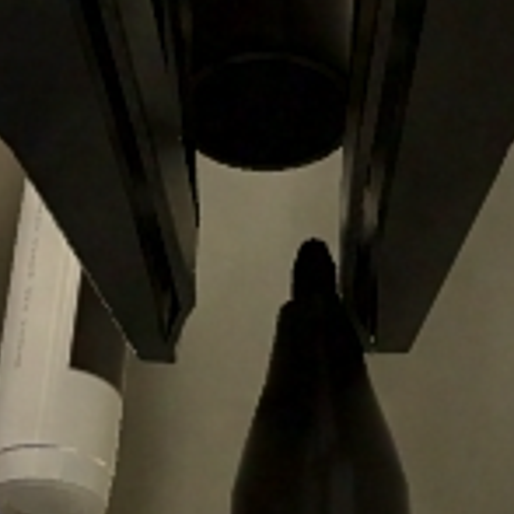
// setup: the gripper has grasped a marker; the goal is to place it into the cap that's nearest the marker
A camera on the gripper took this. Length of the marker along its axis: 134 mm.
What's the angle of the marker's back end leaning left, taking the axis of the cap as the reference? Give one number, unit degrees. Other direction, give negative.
-1
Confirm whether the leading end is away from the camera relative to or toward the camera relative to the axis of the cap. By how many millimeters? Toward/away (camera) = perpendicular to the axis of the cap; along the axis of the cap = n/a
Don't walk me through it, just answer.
away, 3.0 mm
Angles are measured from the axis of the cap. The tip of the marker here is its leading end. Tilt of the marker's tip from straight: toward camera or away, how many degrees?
Toward, 7°
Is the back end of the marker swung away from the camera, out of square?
Yes
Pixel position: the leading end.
[313, 236]
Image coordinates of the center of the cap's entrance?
[266, 114]
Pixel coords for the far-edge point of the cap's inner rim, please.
[267, 165]
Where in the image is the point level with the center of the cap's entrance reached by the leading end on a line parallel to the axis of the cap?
[311, 134]
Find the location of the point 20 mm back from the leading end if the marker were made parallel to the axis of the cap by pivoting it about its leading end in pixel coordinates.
[316, 432]
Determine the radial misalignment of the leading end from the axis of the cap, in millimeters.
5.2 mm
